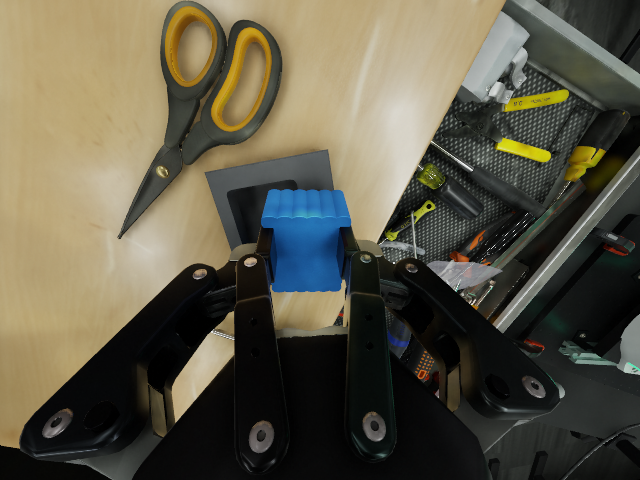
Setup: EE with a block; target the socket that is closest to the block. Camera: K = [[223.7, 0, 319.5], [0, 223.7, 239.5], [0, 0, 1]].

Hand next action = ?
Tilt the block's back end 8° left and 20° to the near side, pivoting on its leading end. Roll it 11° counterclockwise, as seen from its back end. Shift the block 23.2 mm left and 11.0 mm to the far side. Then slide it straight in.
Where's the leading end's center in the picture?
(306, 230)
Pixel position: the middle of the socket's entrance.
(272, 230)
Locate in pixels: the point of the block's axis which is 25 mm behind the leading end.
(307, 256)
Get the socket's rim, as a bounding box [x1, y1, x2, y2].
[225, 177, 313, 274]
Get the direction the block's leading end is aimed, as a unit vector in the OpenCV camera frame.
[-0.07, -0.66, 0.75]
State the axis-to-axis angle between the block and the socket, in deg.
21°
